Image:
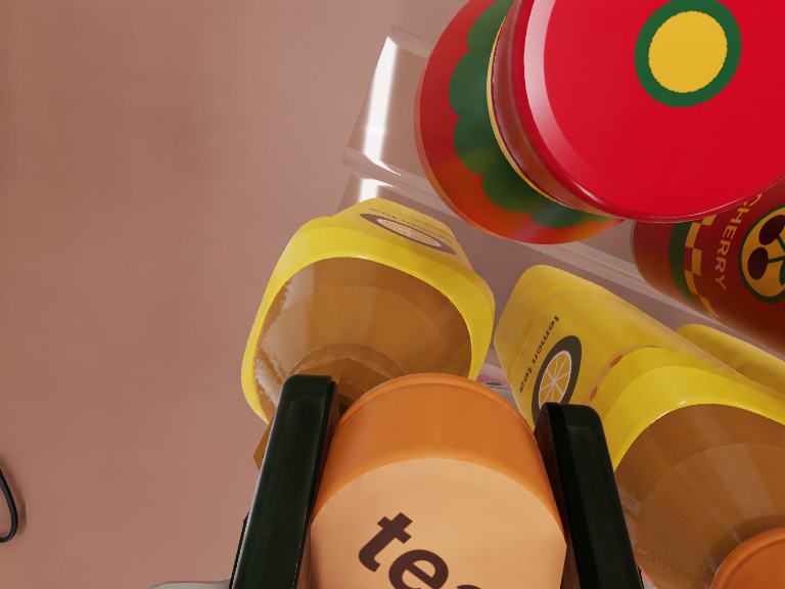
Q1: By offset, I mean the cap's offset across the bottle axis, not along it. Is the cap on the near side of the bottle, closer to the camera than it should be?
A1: Yes
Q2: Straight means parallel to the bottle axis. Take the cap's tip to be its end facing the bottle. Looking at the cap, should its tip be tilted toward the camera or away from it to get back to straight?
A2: away
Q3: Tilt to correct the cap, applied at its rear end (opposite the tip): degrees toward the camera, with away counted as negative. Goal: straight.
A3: 5°
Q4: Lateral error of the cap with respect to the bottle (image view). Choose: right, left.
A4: Right
